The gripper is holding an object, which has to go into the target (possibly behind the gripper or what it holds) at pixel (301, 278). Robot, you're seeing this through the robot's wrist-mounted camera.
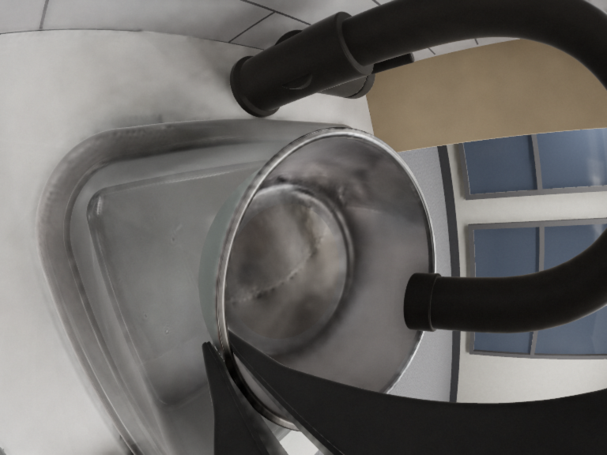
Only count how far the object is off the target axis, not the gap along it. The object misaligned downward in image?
No
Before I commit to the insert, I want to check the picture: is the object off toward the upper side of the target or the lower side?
It's off toward the upper side in the picture.
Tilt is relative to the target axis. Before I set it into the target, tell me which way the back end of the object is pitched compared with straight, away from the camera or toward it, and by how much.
Toward the camera by 10.3°
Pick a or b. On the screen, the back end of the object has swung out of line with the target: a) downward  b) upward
a
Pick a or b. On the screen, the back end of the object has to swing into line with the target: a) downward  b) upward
b
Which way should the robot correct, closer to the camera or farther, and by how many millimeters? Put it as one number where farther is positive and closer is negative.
+24.1 mm
